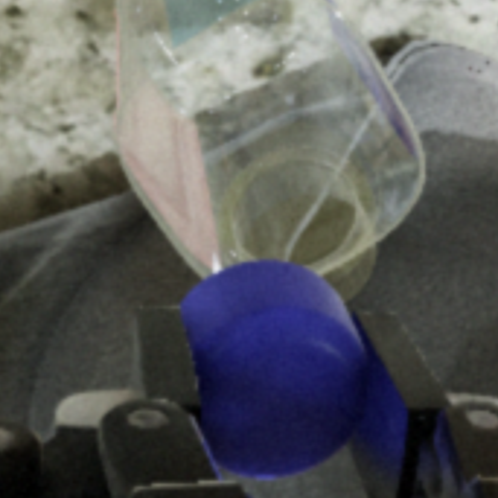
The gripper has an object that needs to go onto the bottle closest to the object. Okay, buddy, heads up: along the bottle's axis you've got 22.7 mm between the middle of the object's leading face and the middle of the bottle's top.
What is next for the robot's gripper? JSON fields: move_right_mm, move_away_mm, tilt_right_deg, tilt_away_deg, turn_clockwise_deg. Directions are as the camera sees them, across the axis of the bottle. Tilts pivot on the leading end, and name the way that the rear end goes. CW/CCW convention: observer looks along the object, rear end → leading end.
{"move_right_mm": 12.4, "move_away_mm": -0.6, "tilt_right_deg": -3, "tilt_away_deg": 3, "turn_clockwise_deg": 0}

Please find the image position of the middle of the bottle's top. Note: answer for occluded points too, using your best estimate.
(309, 257)

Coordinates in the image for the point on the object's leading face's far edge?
(279, 419)

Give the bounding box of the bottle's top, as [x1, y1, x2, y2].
[240, 194, 377, 316]

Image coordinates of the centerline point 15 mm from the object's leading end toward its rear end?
(273, 391)

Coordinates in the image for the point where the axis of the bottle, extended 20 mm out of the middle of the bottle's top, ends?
(327, 313)

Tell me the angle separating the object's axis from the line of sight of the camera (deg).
30

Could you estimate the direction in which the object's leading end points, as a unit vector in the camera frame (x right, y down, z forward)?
[-0.06, -0.37, 0.93]

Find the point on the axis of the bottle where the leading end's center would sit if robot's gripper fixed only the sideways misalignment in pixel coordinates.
(330, 322)

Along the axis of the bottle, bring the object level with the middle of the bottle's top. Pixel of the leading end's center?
(244, 277)
